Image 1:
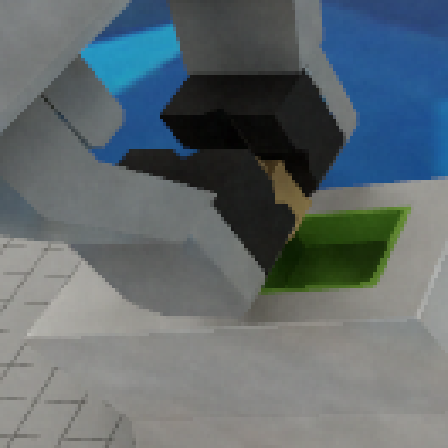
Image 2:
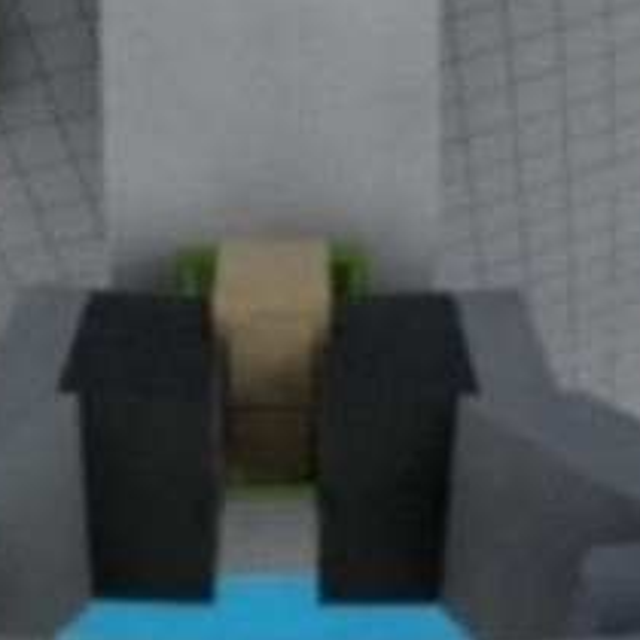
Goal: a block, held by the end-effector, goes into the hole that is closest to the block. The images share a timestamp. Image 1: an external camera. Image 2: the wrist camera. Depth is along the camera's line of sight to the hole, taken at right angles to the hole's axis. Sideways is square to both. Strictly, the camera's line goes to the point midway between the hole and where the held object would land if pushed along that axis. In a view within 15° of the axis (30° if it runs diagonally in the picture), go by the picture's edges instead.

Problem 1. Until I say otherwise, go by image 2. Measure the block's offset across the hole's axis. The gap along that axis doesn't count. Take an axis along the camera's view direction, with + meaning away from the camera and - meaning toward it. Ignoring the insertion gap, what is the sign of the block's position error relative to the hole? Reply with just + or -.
-
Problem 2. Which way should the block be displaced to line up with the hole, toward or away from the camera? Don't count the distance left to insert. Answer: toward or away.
away
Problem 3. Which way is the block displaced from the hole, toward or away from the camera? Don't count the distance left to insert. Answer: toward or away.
toward
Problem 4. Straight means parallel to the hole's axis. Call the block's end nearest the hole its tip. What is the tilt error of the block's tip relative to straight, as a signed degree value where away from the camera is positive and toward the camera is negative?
-5°
